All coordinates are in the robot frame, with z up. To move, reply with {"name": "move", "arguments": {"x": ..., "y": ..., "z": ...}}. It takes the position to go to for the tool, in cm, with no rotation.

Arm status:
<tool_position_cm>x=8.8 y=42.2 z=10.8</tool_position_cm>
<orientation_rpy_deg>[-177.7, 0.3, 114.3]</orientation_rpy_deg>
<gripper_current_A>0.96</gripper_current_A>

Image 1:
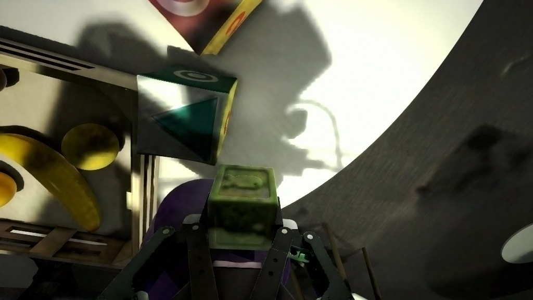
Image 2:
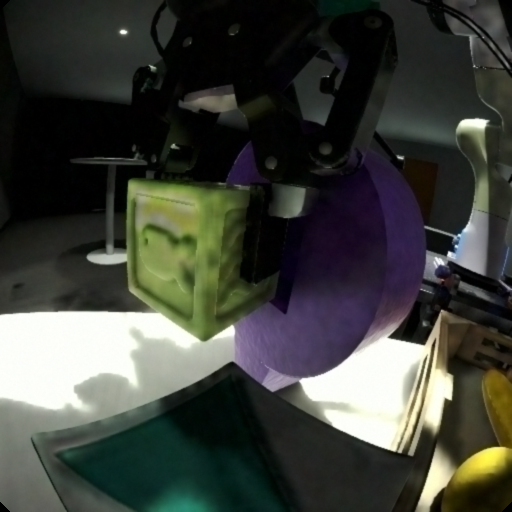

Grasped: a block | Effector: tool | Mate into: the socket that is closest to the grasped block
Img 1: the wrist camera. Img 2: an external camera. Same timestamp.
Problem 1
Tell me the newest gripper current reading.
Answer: 0.96 A
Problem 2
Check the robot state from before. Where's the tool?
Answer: x=8.8 y=42.2 z=10.8
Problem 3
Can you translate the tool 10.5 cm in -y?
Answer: {"name": "move", "arguments": {"x": 8.8, "y": 31.7, "z": 10.8}}
